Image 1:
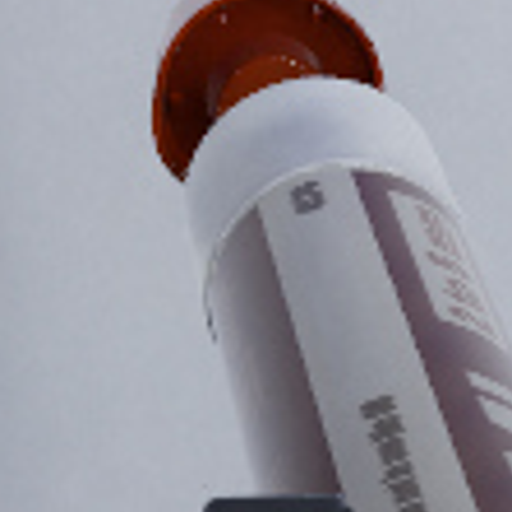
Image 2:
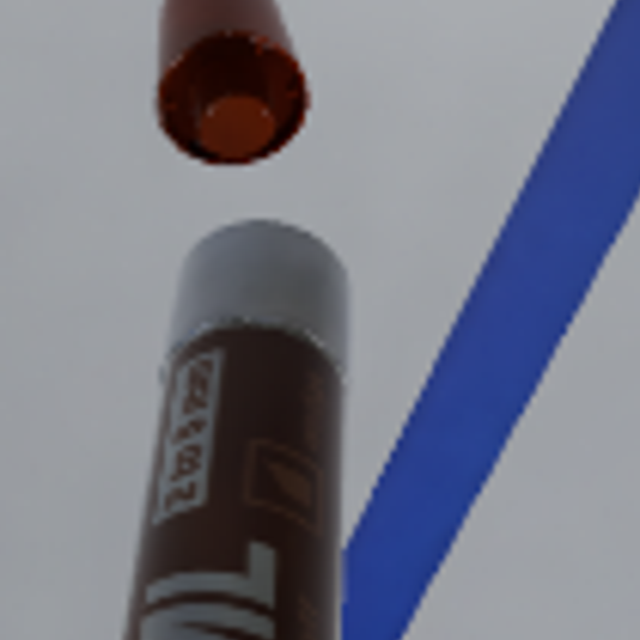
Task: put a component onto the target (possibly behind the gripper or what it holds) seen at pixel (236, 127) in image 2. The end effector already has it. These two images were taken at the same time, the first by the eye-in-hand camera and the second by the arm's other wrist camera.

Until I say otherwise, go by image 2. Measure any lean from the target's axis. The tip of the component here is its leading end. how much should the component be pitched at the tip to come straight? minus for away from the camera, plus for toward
+3.5°
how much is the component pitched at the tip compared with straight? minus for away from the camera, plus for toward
-3.5°
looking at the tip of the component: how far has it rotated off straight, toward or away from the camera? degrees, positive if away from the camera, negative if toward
+3.5°
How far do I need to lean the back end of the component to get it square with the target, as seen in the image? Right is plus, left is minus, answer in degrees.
8.4°
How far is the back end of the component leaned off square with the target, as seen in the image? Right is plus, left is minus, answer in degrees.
-8.4°
